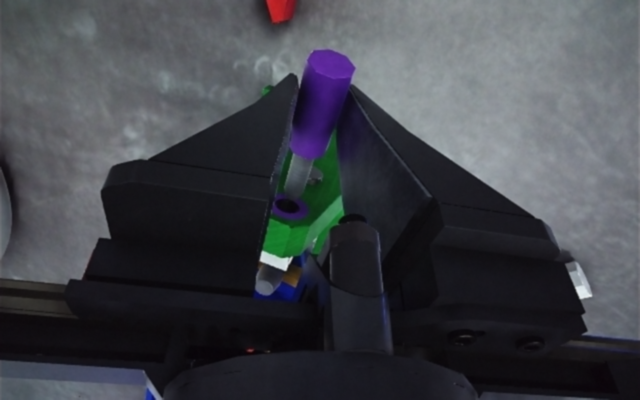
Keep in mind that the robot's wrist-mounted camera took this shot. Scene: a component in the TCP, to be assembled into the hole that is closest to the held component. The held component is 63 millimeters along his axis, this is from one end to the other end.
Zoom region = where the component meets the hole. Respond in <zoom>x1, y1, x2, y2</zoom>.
<zoom>240, 110, 350, 220</zoom>
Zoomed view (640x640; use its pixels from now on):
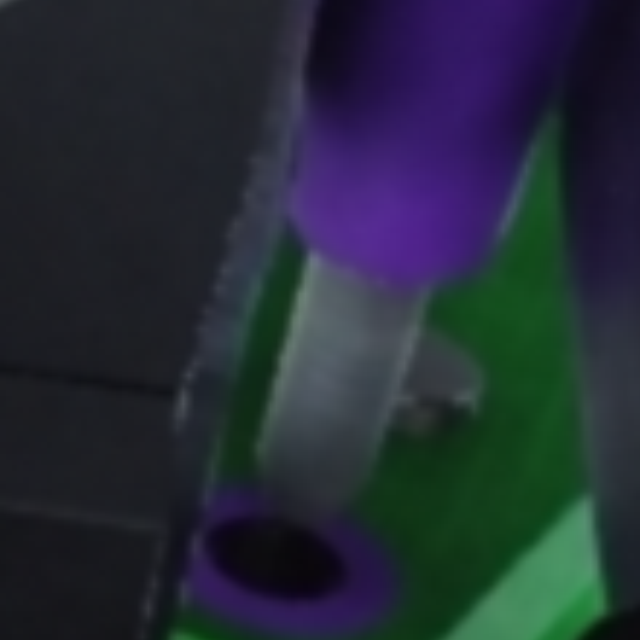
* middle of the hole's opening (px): (275, 559)
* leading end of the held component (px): (303, 496)
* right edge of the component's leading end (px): (348, 509)
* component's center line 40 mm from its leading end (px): (431, 68)
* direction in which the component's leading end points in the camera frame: [-0.24, 0.61, 0.76]
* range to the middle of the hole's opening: 16.8 cm
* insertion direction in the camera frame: [-0.27, 0.83, 0.49]
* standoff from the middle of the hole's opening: 0.34 cm
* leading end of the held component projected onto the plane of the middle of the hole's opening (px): (292, 536)
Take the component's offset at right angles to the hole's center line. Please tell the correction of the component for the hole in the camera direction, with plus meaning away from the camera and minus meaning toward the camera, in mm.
-3.7 mm
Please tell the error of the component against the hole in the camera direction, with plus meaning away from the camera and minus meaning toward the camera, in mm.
+3.7 mm
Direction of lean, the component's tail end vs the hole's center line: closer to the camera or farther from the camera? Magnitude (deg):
closer, 20 degrees
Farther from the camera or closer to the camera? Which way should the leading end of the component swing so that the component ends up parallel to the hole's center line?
closer
